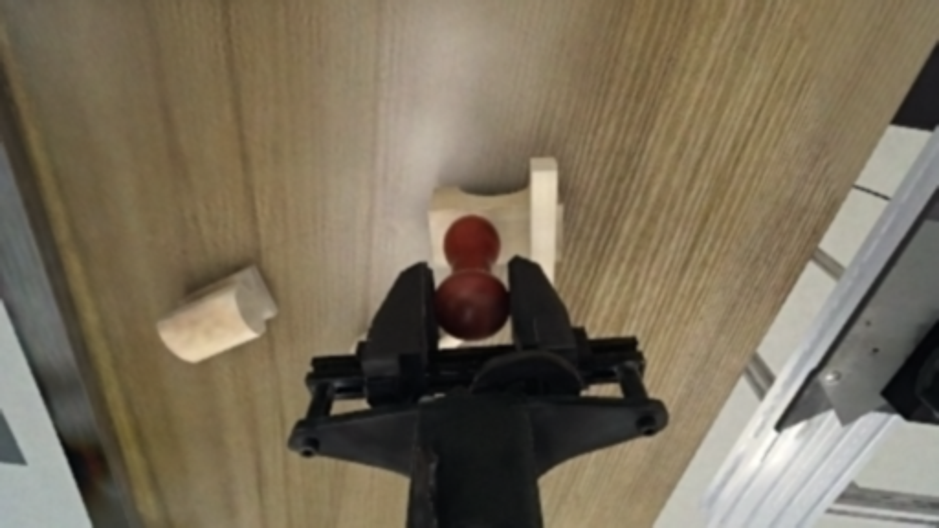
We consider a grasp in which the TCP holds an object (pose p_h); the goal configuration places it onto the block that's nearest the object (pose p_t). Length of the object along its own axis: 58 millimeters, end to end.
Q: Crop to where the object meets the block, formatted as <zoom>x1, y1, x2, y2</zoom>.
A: <zoom>350, 70, 610, 330</zoom>
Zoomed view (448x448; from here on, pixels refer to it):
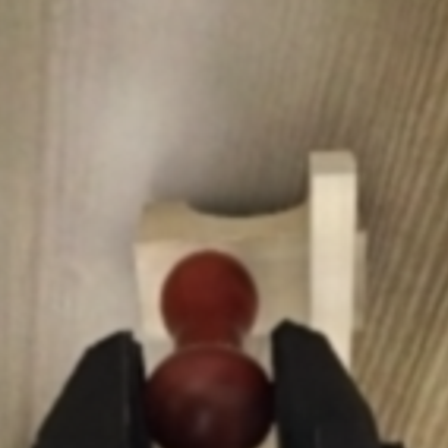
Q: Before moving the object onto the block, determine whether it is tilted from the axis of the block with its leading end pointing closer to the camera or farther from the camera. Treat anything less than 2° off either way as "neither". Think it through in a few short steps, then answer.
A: If it were straight, the object would be seen about 27° from end-on
It's seen about 31° from end-on
Its tail end leans 31 - 27 = 4° farther from the camera, so its leading end points closer to the camera
=> Closer
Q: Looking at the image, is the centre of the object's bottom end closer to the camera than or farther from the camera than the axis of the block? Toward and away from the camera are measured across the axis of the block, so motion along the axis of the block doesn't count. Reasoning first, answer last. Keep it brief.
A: Leading end at [209, 288], block at [222, 289]
Gap along the axis ≈ 9.3 mm
Pushed straight on, it lands at [210, 272]
Its miss has a component of 17.4 px closer to the camera
Scale that way ≈ 3.38 px/mm
Offset = 17.4 / 3.38 = 5.1 mm
=> Closer
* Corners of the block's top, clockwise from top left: [132, 243], [306, 234], [306, 334], [144, 341]
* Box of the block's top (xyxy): [132, 234, 306, 341]
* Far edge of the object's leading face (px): [208, 325]
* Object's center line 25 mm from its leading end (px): [209, 343]
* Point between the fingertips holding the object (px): [208, 365]
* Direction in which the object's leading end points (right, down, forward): [0.01, -0.56, 0.83]
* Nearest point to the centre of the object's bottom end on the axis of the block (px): [221, 306]
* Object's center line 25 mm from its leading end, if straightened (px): [207, 337]
